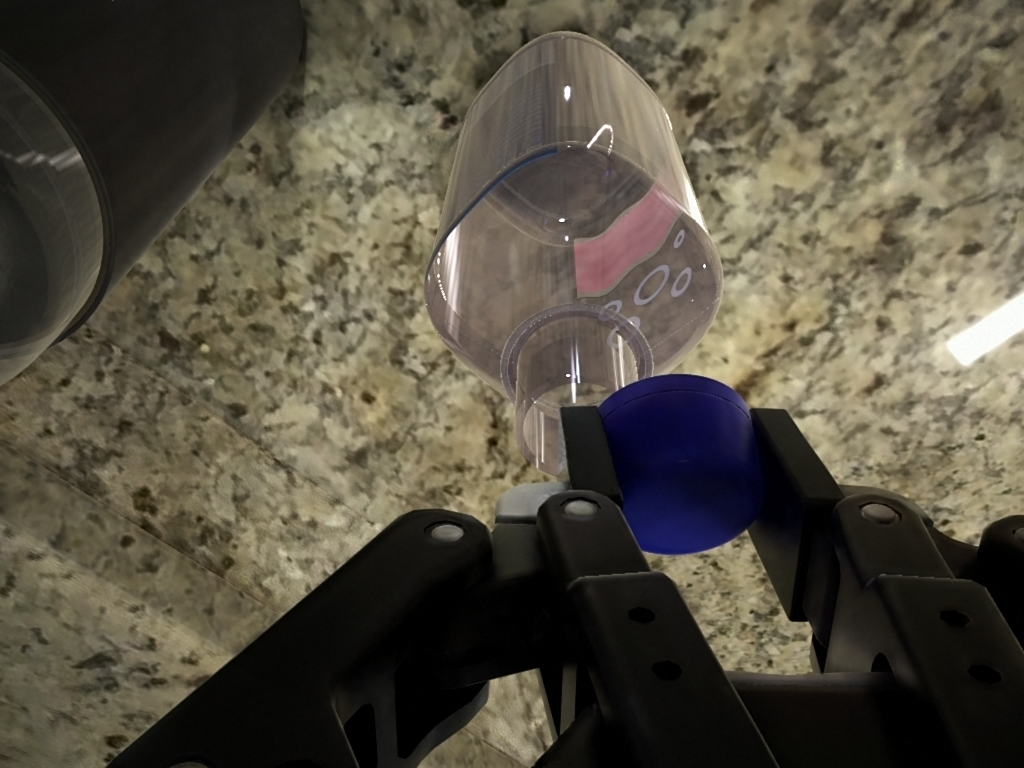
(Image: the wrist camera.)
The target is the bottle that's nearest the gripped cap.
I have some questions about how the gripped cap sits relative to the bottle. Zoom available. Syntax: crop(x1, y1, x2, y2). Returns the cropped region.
crop(400, 190, 940, 730)
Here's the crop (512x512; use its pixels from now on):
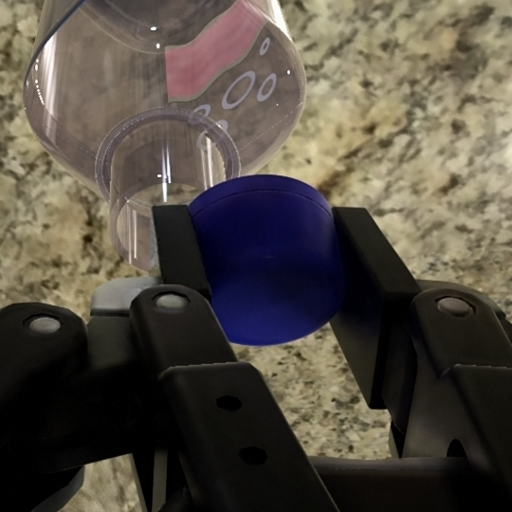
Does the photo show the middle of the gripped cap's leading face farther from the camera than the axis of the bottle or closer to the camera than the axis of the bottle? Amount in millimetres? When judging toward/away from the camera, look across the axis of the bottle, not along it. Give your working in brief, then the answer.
Leading end at (254, 226), bottle at (170, 227)
Gap along the axis ≈ 4.2 mm
Pushed straight on, it lands at (252, 213)
Its miss has a component of 4.0 px closer to the camera
Scale that way ≈ 3.99 px/mm
Offset = 4.0 / 3.99 = 1.0 mm
Answer: closer, 1.0 mm
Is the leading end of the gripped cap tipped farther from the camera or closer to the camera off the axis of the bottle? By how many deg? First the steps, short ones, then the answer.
Leading end at (254, 226)
10 mm back along its center line: (260, 266)
If it were straight, that would be at (260, 258)
The difference has a component of 9.1 px farther from the camera
At about 4.14 px/mm, that's 9.1 / 4.14 = 2.2 mm
Its rear end leans asin(2.2 / 10) = 13° that way, so its leading end points closer to the camera
Answer: closer, 13°
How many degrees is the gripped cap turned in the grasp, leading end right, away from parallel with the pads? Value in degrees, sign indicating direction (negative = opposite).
0
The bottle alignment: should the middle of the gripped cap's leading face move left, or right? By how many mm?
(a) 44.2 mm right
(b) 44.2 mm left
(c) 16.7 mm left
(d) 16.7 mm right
c
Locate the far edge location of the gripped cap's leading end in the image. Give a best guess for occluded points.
(257, 272)
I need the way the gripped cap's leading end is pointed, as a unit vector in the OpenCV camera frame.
[0.00, -0.72, 0.69]
